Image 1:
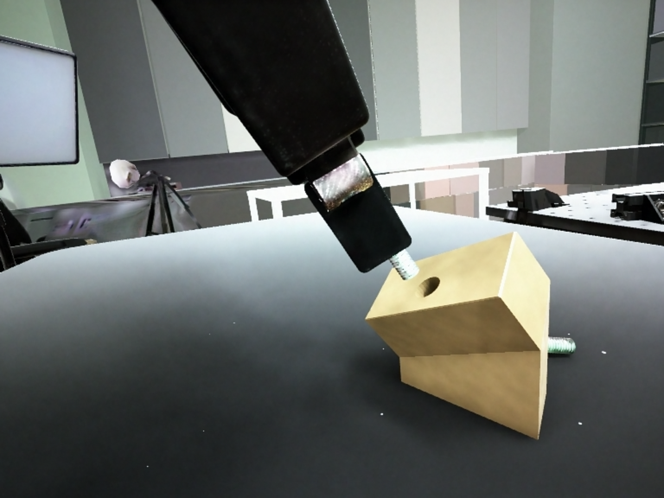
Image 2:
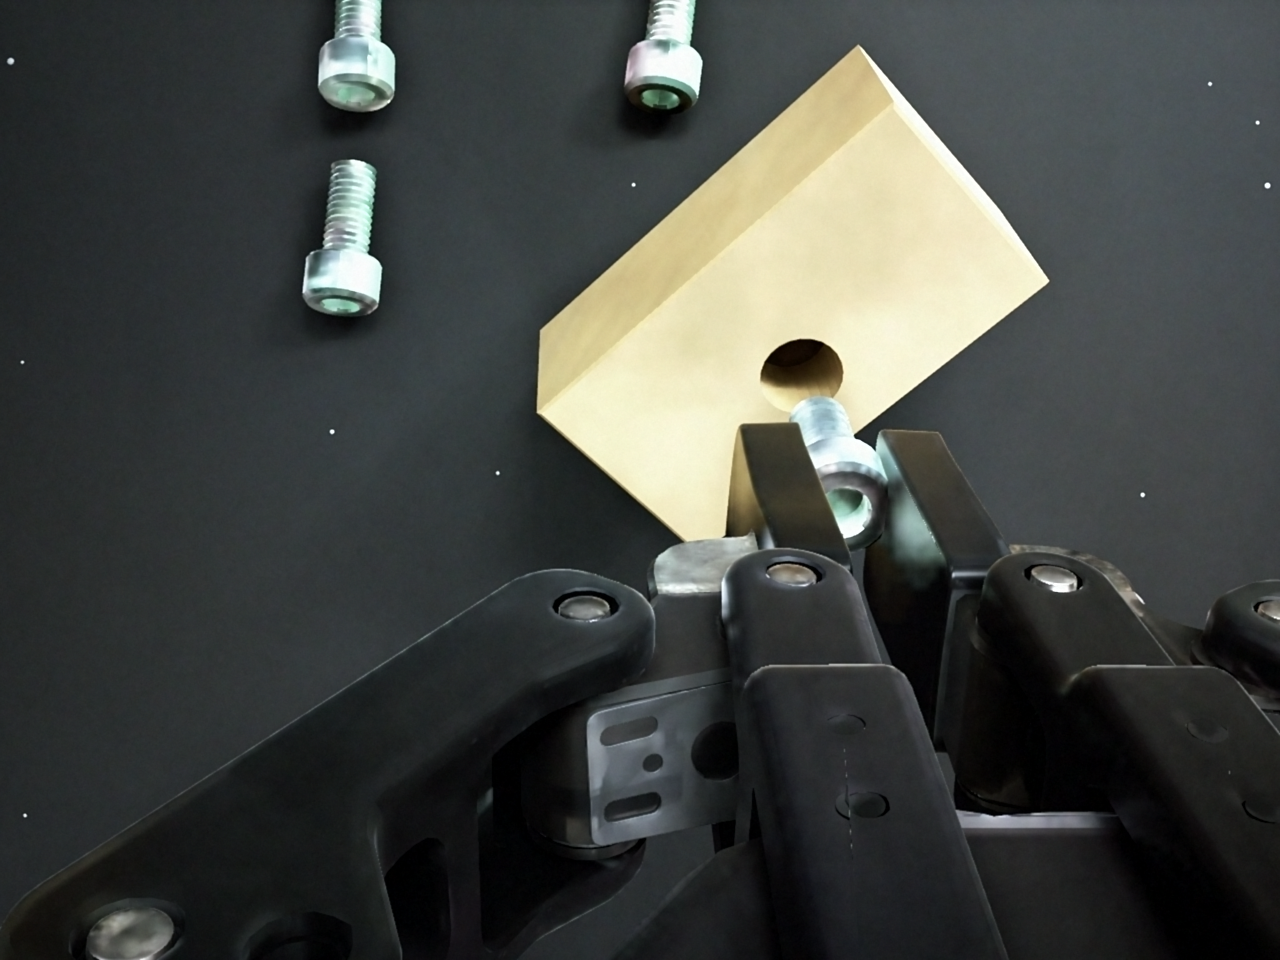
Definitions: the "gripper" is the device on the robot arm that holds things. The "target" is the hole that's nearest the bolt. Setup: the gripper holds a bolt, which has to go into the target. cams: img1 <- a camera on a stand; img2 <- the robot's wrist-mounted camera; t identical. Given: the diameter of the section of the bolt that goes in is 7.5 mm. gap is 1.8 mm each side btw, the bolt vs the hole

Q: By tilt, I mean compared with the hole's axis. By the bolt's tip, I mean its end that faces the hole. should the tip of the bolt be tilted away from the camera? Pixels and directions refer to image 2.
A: no

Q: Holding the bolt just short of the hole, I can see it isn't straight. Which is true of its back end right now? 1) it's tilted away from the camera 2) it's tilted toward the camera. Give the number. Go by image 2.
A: 2

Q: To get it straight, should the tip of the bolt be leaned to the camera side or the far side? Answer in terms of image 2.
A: Lean it 4.7° to the camera side.

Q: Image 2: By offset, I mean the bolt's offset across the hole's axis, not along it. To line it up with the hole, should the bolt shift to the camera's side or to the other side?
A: the camera's side
